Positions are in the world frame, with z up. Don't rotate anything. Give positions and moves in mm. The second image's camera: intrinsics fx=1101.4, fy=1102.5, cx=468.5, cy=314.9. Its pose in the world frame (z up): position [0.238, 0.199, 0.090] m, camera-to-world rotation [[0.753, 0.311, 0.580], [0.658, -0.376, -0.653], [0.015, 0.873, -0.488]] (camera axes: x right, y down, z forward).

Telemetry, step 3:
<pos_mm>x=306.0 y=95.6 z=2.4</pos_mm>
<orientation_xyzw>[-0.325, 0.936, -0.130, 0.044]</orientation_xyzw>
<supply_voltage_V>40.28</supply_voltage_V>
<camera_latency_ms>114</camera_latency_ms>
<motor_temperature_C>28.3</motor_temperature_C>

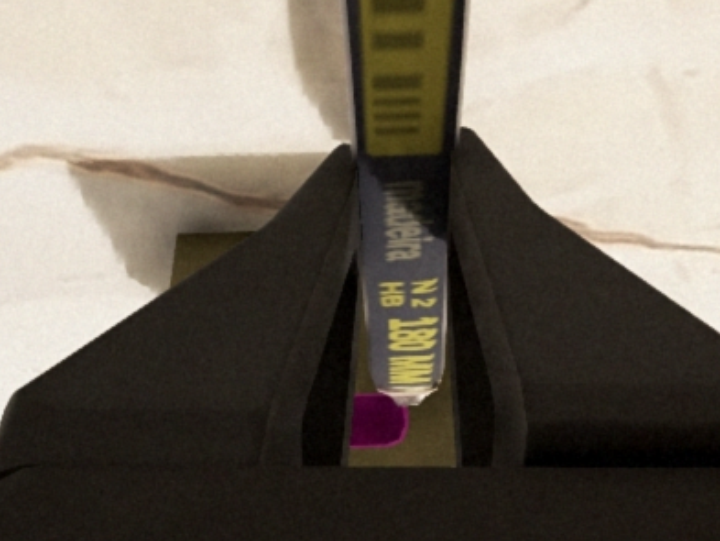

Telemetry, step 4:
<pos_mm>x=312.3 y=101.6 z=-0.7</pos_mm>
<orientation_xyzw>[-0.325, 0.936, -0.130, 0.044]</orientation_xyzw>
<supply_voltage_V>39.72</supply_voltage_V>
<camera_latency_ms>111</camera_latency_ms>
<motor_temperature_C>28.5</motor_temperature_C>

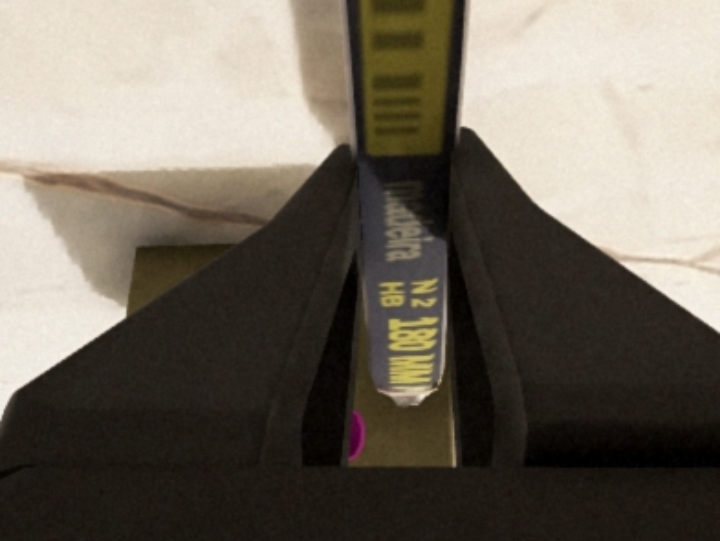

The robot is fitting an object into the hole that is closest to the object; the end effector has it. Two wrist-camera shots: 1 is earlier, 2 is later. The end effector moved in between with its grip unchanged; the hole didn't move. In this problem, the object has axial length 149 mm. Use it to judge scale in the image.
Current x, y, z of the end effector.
x=312.3 y=101.6 z=-0.7
